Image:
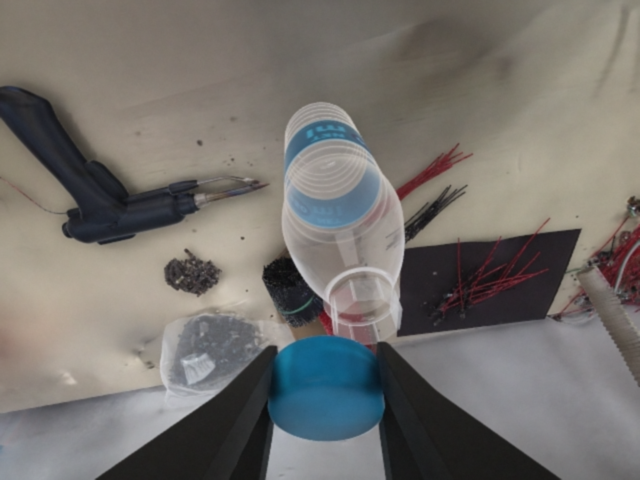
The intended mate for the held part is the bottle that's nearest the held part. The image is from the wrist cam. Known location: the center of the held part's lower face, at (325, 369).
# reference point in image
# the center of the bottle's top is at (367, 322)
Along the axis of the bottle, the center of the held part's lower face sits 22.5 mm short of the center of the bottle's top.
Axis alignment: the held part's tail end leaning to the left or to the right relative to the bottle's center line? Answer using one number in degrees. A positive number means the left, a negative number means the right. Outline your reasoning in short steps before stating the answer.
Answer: Leading end at (325, 369)
10 mm back along its center line: (326, 400)
If it were straight, that would be at (329, 400)
The difference has a component of 3.2 px to the left
At about 3.53 px/mm, that's 3.2 / 3.53 = 0.9 mm
Its tail end leans asin(0.9 / 10) = 5° that way, so its leading end points to the right
Final answer: 5
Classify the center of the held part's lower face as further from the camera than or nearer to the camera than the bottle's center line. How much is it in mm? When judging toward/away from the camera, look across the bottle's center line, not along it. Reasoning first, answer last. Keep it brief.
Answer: Leading end at (325, 369), bottle at (367, 322)
Gap along the axis ≈ 22.5 mm
Pushed straight on, it lands at (319, 315)
Its miss has a component of 15.3 px nearer to the camera
Scale that way ≈ 1.9 px/mm
Offset = 15.3 / 1.9 = 8.1 mm
Final answer: Nearer, 8.1 mm
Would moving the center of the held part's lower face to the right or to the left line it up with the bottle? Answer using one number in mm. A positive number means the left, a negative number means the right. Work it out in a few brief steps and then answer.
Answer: Leading end at (325, 369), bottle at (367, 322)
Gap along the axis ≈ 22.5 mm
Pushed straight on, it lands at (319, 315)
Its miss has a component of 45.5 px to the left
Scale that way ≈ 2.74 px/mm
Offset = 45.5 / 2.74 = 16.6 mm
Final answer: -16.6
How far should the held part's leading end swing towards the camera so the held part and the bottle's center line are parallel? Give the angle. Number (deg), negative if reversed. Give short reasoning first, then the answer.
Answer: If it were straight, the held part would be seen about 55° from end-on
It's seen about 56° from end-on
Its tail end leans 56 - 55 = 1° further from the camera, so its leading end points nearer to the camera
Final answer: -1
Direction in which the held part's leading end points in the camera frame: [0.01, -0.58, 0.82]
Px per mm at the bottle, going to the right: 2.7
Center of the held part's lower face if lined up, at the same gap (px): (381, 375)
